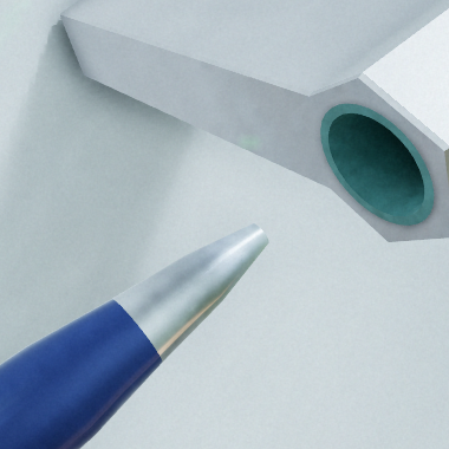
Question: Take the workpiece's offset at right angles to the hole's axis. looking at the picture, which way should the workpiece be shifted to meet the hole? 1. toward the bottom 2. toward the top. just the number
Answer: 1
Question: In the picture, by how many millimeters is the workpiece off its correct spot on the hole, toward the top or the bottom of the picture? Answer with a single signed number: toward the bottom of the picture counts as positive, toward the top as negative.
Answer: -1.5 mm
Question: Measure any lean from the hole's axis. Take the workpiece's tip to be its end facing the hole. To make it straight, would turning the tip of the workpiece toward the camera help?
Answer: No
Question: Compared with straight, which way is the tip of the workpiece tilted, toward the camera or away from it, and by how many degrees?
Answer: Toward the camera, 8.0°
